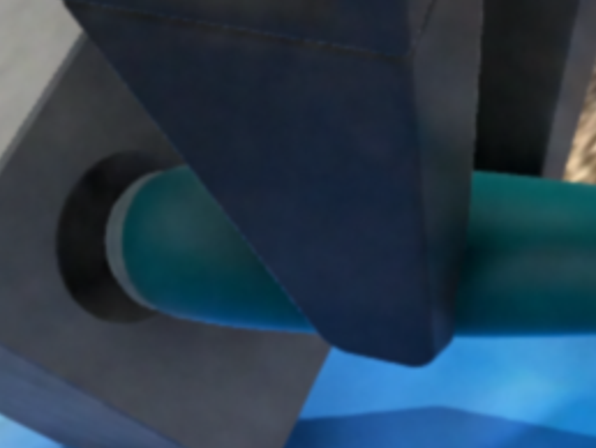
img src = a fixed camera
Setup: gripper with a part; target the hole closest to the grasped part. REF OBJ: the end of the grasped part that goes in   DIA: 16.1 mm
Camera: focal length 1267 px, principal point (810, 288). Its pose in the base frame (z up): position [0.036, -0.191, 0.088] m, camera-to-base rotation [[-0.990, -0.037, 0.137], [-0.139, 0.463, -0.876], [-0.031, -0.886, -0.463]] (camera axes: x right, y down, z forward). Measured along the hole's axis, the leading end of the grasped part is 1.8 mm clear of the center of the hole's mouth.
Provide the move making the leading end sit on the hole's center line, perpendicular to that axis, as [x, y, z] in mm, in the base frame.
[0.0, -0.2, 0.0]
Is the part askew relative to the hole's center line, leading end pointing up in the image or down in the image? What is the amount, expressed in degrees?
down, 6°
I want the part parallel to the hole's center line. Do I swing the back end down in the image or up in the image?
down
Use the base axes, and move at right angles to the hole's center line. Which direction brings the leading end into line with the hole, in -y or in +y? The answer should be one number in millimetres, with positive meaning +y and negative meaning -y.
-0.2
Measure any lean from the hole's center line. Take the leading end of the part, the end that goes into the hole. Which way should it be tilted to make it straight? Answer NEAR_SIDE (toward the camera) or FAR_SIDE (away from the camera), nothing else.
FAR_SIDE
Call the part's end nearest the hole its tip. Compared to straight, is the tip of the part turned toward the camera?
Yes
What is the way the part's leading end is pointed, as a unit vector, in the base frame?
[0.99, -0.10, -0.04]
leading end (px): (146, 240)
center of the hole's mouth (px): (134, 237)
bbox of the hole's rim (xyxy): [55, 149, 203, 323]
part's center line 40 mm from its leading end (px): (513, 256)
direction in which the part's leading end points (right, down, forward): [-0.97, -0.05, 0.25]
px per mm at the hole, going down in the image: 10.0
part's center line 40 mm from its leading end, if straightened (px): (490, 296)
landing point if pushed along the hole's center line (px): (132, 237)
